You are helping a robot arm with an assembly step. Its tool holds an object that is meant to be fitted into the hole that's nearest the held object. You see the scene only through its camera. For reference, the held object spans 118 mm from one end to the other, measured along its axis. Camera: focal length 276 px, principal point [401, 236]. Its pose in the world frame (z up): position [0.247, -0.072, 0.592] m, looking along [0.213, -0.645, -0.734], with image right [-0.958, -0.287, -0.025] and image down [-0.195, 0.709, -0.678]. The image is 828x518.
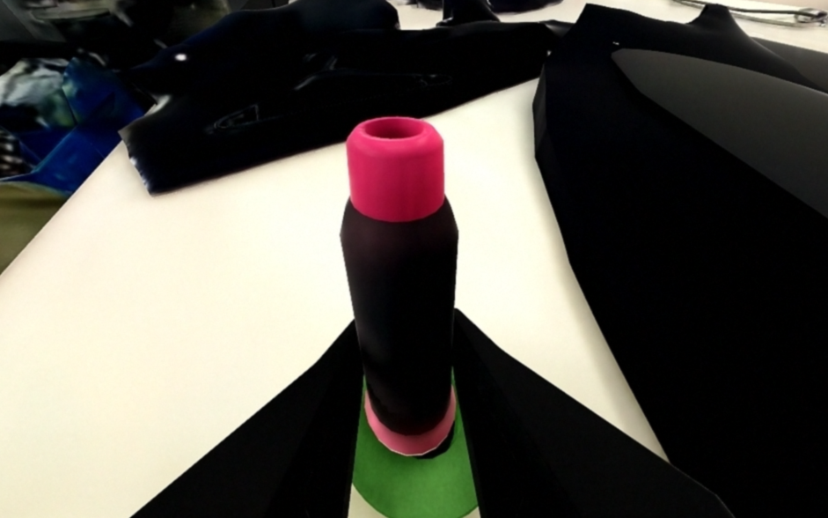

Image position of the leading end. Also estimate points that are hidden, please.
[410, 400]
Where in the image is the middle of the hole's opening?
[420, 404]
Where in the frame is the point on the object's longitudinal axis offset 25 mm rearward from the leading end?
[409, 373]
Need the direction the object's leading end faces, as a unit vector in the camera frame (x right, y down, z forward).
[0.03, 0.79, 0.62]
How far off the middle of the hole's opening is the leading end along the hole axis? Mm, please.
Hard to tell when looking along the axis: probably 14 to 31 mm. A side view would help.
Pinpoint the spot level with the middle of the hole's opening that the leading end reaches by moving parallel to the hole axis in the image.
[410, 408]
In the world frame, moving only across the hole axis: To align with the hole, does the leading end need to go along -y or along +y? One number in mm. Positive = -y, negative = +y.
3.3
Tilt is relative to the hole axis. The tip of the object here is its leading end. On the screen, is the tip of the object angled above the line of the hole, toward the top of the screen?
No
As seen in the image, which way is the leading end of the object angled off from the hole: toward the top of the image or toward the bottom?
bottom
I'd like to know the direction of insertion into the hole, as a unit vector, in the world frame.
[0.00, 0.00, -1.00]
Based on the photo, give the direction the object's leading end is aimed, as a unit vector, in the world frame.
[-0.05, 0.15, -0.99]
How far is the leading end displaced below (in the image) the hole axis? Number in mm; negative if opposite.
1.9
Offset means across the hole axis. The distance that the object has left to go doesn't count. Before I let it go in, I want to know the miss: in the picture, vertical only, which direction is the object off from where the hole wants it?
Down
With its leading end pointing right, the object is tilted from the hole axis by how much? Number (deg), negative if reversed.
0.3
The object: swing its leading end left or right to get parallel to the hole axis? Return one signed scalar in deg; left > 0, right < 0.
0.3
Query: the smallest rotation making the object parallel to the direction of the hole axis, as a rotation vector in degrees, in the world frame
[-9, -3, 0]
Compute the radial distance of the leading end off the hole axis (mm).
5.5
